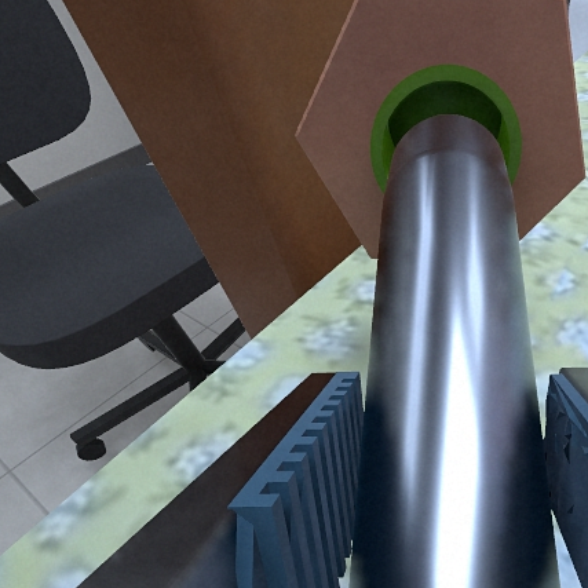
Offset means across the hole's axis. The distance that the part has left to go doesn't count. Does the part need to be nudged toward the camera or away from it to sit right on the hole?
Away from it
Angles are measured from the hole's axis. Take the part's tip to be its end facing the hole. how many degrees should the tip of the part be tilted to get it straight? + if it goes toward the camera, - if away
-9°
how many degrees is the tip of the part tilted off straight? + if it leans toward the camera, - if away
+9°
